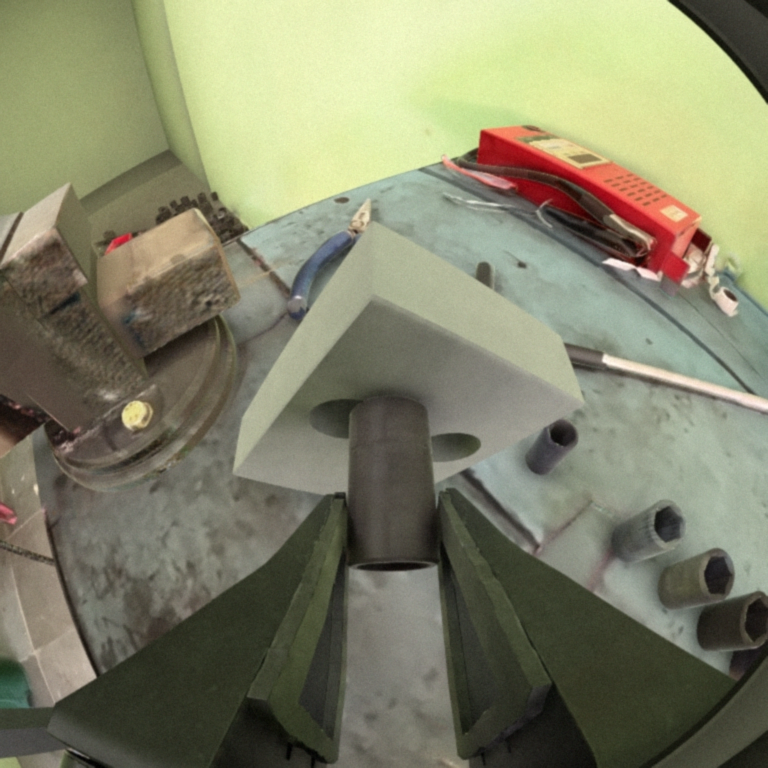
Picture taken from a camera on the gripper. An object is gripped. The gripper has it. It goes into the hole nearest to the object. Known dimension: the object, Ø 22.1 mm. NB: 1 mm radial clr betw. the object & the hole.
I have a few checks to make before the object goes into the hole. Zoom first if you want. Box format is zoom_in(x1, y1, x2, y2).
zoom_in(260, 310, 600, 650)
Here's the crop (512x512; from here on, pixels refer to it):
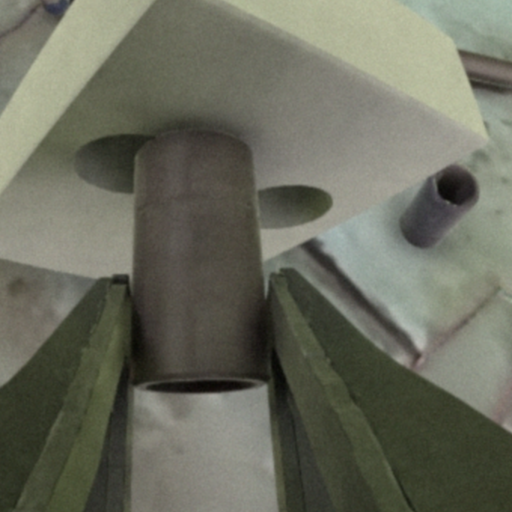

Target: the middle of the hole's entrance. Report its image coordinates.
(133, 166)

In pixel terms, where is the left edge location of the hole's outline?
(72, 166)

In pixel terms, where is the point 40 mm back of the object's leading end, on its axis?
(200, 372)

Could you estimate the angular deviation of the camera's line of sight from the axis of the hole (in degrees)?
61 degrees

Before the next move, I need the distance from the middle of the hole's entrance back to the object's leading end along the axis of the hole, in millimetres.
1 mm

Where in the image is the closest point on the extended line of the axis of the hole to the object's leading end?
(132, 172)

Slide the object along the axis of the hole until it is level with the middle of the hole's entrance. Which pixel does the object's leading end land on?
(194, 151)

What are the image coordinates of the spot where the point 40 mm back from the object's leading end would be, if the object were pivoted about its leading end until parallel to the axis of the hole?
(201, 373)

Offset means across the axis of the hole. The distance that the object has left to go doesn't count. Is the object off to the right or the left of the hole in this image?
The right

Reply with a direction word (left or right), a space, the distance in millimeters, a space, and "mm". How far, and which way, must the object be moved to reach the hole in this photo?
left 12 mm

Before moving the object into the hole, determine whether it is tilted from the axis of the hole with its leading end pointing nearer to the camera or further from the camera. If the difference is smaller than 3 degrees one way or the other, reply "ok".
ok

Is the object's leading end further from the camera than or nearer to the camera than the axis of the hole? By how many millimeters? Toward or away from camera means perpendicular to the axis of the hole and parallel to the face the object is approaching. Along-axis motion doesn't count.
Nearer, 6 mm

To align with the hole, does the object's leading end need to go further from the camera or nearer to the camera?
Further
